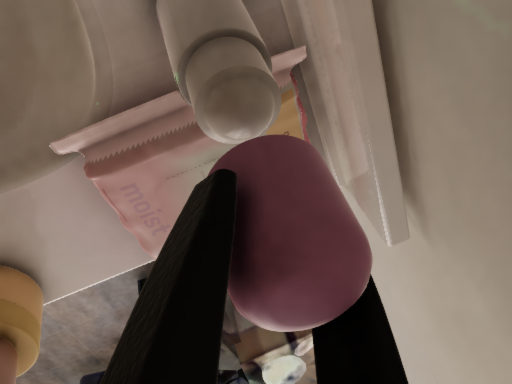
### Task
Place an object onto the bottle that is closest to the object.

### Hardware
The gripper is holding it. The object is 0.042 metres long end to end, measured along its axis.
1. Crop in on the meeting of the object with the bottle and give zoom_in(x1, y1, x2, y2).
zoom_in(180, 60, 440, 320)
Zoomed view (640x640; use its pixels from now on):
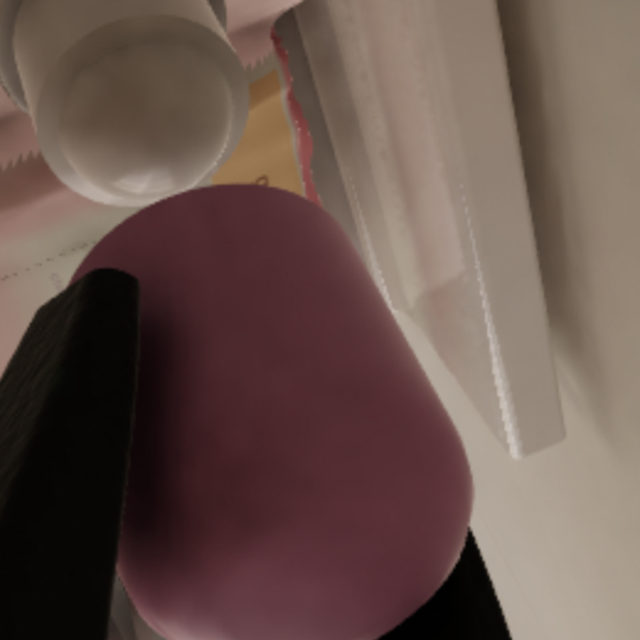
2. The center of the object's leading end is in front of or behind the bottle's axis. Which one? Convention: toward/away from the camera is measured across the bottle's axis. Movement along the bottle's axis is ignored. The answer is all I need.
behind
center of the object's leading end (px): [211, 314]
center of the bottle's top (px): [162, 158]
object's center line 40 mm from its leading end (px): [317, 576]
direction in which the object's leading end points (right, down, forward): [-0.24, -0.62, 0.75]
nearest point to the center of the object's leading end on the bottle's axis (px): [216, 290]
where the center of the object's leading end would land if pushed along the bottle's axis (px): [158, 181]
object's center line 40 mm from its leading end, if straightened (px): [315, 579]
